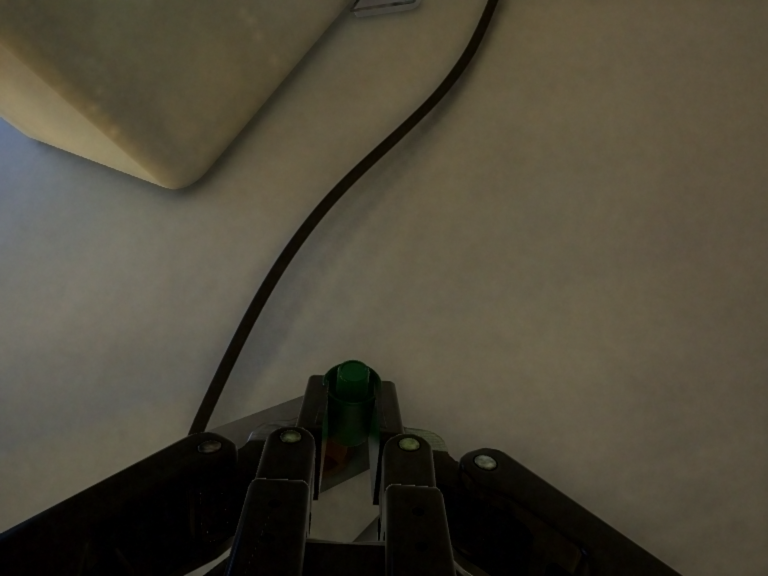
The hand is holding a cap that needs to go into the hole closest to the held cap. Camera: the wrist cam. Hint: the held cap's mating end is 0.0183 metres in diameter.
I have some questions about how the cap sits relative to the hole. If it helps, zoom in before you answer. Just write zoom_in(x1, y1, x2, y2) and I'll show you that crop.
zoom_in(210, 330, 410, 530)
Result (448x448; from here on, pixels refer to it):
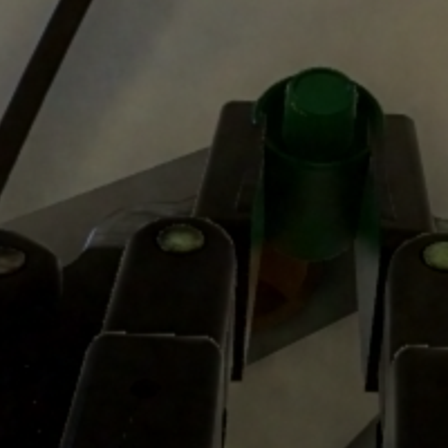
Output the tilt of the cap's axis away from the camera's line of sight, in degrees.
39°
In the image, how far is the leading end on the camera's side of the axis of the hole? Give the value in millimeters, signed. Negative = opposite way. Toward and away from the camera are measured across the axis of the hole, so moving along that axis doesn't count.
-5.4
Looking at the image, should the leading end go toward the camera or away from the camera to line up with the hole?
toward
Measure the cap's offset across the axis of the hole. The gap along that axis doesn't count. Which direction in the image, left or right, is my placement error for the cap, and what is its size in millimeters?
Right, 11.4 mm
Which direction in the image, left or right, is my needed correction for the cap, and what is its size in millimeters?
Left, 11.4 mm
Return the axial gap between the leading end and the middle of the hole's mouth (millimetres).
3.0 mm
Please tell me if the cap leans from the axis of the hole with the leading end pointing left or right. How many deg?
0°
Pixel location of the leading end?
[309, 220]
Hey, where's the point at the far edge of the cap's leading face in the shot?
[311, 180]
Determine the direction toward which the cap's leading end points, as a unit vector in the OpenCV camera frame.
[-0.10, 0.81, 0.57]
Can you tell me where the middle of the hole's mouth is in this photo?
[230, 257]
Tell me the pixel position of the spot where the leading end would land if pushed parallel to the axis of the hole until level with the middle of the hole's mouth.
[308, 234]
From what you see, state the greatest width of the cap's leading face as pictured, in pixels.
104 px
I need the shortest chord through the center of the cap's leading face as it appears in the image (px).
83 px
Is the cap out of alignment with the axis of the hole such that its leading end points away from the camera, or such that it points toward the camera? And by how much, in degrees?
away, 4°
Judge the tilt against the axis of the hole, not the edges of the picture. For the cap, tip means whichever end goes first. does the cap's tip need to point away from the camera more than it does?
no
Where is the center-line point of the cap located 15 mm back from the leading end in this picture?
[316, 152]
